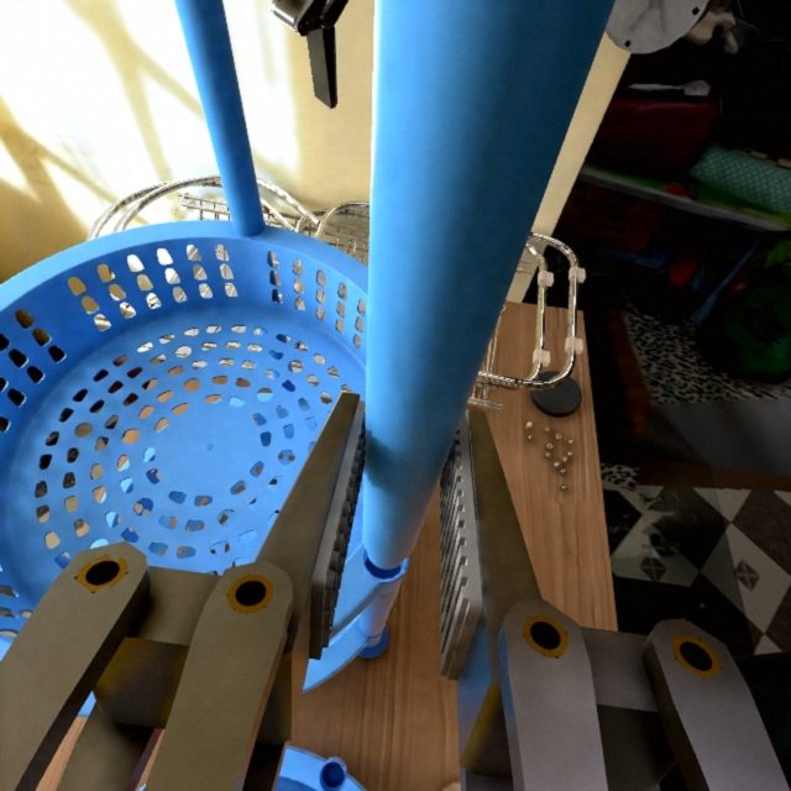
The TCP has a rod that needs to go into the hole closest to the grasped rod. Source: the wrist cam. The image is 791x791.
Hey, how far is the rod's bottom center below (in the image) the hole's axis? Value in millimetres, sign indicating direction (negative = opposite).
2.0
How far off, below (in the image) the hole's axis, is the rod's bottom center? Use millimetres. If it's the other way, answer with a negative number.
2.0
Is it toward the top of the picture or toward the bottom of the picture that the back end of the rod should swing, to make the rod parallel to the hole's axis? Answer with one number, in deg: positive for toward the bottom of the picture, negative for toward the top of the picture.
0
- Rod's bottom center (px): [387, 549]
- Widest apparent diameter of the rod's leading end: 41 px
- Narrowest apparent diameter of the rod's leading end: 40 px
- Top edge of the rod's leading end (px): [387, 529]
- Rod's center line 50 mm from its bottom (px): [394, 510]
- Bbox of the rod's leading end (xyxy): [366, 529, 407, 569]
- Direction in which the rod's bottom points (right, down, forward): [-0.06, 0.53, 0.85]
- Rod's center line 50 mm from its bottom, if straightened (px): [394, 510]
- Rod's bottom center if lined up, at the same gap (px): [387, 544]
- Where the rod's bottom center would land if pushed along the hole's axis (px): [384, 561]
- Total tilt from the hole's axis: 0°
